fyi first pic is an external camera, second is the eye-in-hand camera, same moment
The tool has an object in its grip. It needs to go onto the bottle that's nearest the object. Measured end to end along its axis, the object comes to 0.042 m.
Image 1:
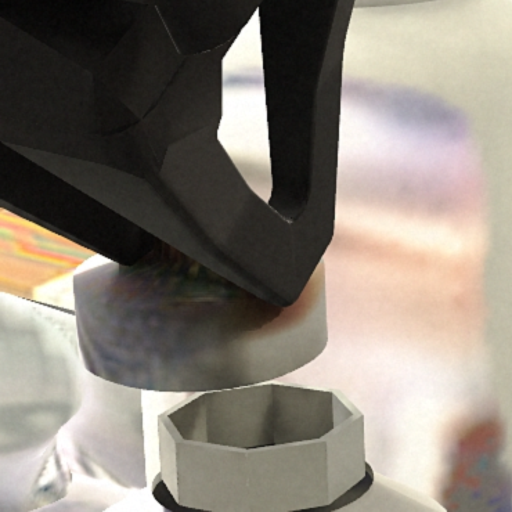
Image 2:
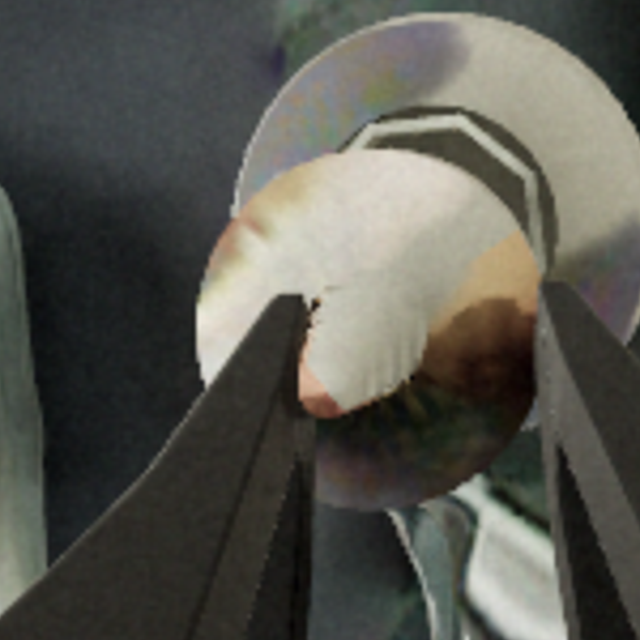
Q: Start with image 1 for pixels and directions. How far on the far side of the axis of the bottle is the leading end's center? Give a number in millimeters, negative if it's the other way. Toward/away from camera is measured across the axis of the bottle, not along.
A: -3.9
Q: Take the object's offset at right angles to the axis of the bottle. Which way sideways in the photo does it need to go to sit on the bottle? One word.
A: right
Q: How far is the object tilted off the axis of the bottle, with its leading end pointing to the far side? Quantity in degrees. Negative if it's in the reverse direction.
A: 2
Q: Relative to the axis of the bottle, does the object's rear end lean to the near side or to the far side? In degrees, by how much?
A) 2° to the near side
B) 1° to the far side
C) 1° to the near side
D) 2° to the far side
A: A
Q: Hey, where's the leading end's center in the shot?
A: (204, 349)
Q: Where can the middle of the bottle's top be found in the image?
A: (260, 414)
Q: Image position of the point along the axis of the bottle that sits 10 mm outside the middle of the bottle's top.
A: (257, 352)
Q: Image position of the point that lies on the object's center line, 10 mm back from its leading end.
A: (200, 286)
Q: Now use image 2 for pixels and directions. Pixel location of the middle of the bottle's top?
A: (426, 233)
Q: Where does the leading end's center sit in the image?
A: (383, 308)
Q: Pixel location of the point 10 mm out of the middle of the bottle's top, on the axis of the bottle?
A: (419, 238)
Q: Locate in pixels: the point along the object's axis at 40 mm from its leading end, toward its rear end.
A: (328, 385)
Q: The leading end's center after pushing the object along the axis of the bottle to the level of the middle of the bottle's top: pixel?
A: (395, 296)
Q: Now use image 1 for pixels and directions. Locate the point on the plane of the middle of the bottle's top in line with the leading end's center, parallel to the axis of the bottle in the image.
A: (208, 426)
